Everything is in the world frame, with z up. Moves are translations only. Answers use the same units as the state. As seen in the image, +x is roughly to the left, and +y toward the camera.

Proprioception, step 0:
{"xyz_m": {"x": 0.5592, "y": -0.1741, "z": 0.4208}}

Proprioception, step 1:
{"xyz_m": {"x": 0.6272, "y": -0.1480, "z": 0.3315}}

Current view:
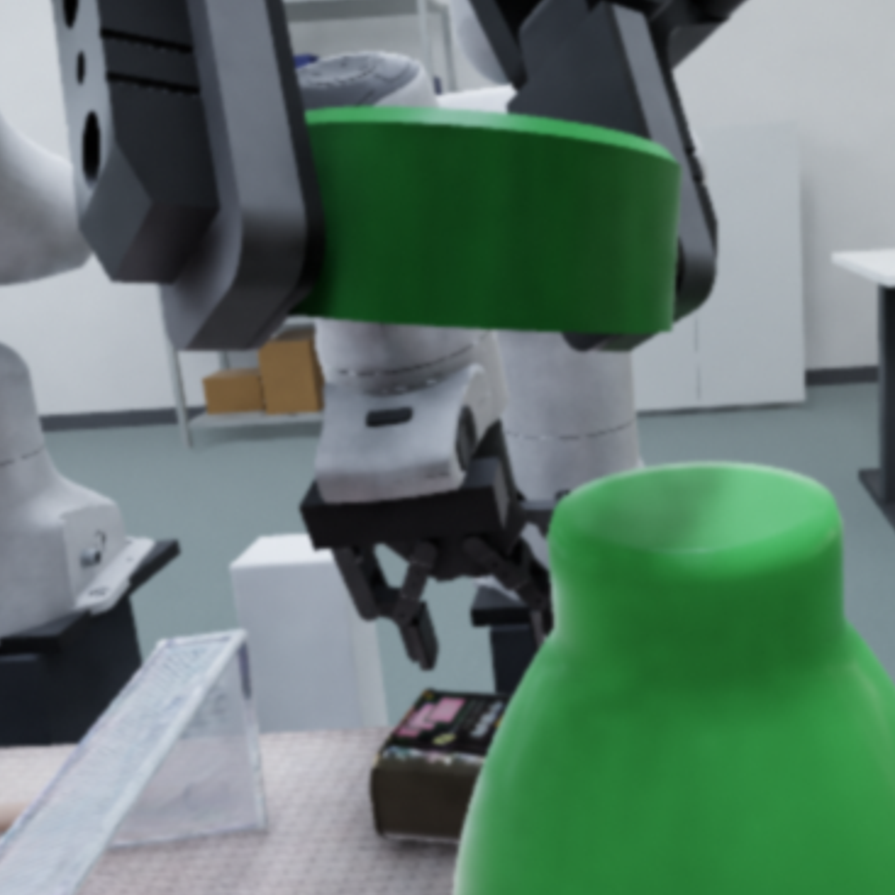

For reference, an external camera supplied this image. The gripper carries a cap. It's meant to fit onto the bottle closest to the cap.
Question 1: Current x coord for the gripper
0.6272
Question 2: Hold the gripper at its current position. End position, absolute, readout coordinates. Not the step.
{"x": 0.6272, "y": -0.1480, "z": 0.3315}
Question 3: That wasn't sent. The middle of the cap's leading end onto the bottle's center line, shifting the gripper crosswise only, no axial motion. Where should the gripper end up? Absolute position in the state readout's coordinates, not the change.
{"x": 0.6069, "y": -0.1588, "z": 0.3315}
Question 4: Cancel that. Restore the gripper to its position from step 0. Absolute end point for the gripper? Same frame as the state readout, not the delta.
{"x": 0.5592, "y": -0.1741, "z": 0.4208}
